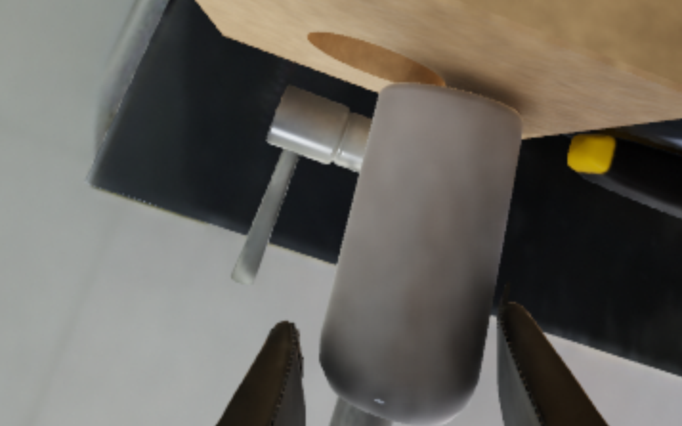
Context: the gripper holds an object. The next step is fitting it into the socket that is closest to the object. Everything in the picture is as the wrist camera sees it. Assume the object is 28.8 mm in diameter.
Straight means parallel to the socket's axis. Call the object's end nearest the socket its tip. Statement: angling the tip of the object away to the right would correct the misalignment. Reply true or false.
true
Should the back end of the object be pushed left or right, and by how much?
Left, 6°
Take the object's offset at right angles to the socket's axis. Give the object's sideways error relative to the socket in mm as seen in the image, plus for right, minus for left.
+17 mm
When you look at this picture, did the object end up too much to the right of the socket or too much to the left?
right
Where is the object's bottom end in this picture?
(451, 101)
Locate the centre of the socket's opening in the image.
(375, 62)
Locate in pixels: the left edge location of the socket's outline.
(307, 38)
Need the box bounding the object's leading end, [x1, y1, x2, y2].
[382, 79, 524, 120]
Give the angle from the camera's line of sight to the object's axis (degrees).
79
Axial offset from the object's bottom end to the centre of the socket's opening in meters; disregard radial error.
0.003 m
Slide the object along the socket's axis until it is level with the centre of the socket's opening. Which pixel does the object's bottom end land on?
(455, 88)
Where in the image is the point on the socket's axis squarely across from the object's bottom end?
(371, 74)
